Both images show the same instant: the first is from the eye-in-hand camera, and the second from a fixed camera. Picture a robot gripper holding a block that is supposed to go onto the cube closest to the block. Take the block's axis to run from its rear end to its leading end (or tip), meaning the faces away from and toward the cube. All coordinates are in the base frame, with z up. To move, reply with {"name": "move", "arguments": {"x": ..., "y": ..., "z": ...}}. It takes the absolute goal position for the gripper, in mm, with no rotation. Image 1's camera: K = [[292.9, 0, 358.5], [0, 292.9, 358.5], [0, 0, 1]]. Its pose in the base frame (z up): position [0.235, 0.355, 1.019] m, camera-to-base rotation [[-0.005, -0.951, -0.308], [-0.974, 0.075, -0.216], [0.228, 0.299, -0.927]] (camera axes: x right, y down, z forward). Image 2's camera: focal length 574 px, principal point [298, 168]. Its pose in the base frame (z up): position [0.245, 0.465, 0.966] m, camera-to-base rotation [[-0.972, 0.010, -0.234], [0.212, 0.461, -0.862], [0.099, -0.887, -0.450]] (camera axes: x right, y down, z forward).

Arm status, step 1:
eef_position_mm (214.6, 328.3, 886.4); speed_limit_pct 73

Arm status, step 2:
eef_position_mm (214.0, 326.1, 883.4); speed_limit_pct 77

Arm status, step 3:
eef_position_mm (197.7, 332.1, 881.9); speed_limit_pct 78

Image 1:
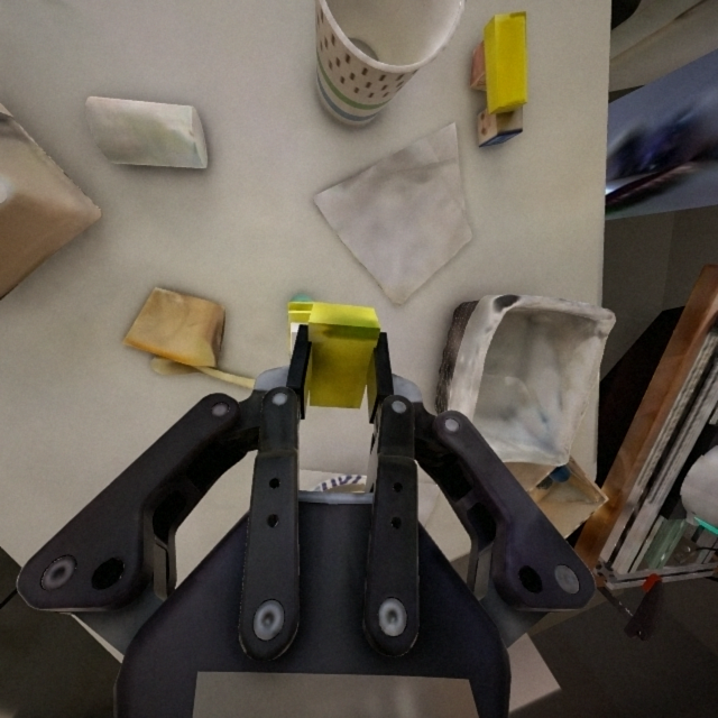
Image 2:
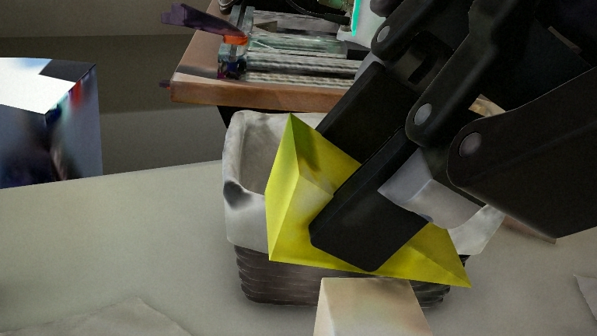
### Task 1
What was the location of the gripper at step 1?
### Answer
(214.6, 328.3, 886.4)
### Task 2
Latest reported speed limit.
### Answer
78%
